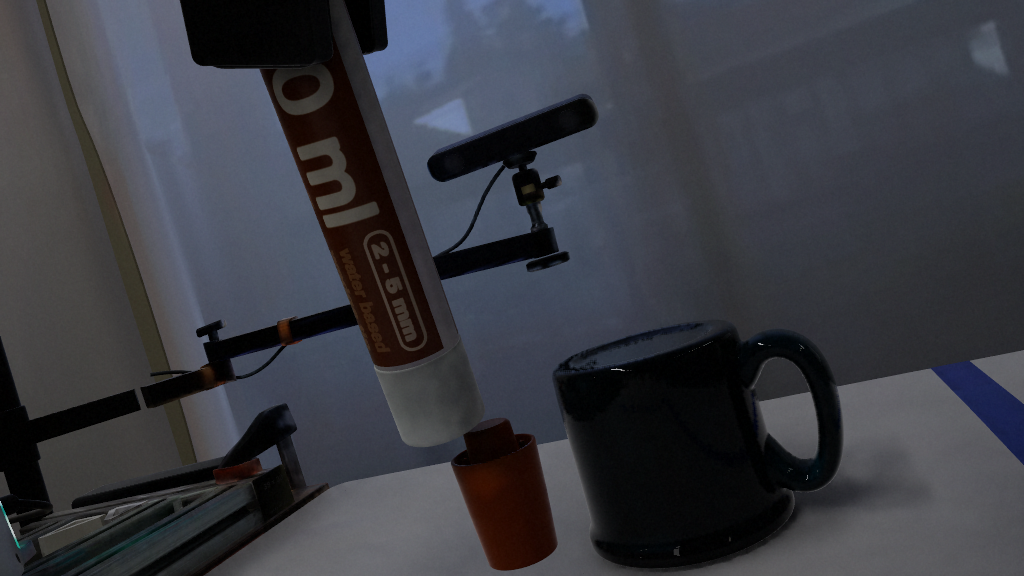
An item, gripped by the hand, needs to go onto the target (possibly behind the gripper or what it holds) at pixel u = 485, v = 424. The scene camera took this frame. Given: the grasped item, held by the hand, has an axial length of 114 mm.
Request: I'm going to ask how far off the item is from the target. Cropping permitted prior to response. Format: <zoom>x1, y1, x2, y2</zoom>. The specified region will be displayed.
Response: <zoom>290, 260, 570, 540</zoom>
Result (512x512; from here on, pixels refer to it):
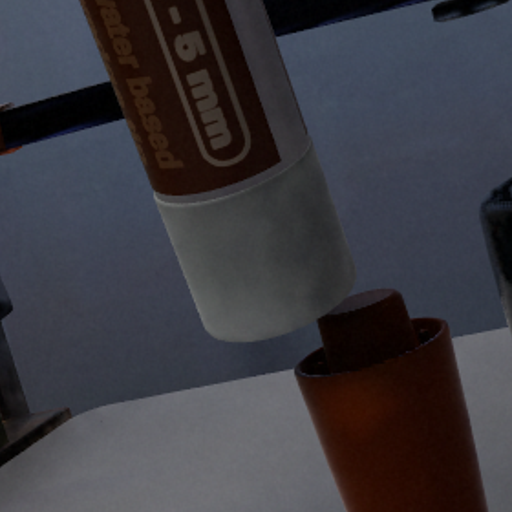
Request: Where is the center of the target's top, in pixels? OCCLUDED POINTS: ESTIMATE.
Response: (357, 301)
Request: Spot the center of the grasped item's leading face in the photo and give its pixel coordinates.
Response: (281, 298)
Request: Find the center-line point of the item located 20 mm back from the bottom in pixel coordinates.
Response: (221, 134)
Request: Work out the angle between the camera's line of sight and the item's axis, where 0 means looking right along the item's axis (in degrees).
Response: 65
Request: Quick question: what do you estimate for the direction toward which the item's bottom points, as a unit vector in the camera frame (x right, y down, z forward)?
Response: [0.29, 0.91, 0.29]
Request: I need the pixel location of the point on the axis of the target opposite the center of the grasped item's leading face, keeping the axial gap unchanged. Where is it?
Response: (348, 270)
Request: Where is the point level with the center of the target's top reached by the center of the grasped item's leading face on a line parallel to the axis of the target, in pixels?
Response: (290, 330)
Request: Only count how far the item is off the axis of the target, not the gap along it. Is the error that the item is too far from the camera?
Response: No
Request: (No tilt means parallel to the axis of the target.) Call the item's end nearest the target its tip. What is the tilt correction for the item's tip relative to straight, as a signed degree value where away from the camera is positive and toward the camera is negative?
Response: -15°
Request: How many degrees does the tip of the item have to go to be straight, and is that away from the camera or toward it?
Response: 15°, toward the camera
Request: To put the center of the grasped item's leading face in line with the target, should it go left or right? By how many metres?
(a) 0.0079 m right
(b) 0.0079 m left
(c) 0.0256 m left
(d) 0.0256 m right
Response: a
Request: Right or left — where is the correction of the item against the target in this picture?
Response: Right
